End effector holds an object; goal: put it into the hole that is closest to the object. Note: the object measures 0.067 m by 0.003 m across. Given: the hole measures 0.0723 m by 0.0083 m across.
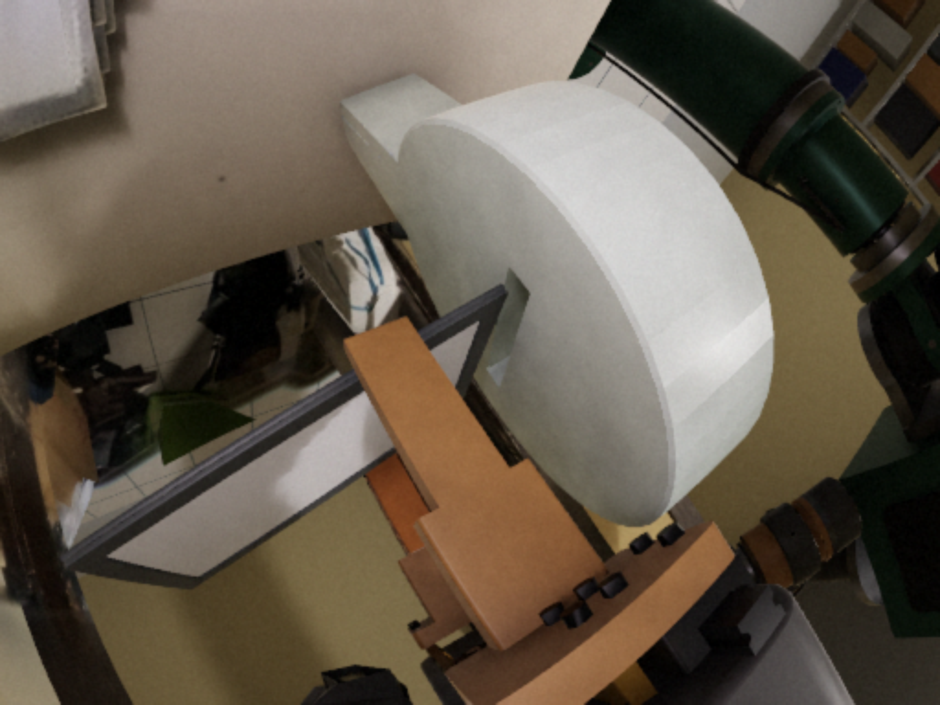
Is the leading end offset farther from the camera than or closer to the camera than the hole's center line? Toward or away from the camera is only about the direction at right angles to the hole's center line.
Farther
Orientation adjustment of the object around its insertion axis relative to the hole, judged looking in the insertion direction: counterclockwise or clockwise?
clockwise
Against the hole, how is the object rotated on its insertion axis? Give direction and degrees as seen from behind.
Anticlockwise 3°
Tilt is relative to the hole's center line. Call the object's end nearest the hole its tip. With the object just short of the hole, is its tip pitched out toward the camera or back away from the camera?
Back away from the camera
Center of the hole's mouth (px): (503, 341)
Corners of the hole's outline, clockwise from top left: (508, 265), (530, 293), (499, 387), (486, 369)
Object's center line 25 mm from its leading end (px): (409, 402)
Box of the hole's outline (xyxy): [486, 265, 530, 387]
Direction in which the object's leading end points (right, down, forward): [0.74, -0.48, 0.48]
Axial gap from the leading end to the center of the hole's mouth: 0.0087 m
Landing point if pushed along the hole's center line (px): (500, 344)
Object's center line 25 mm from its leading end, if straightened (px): (404, 401)
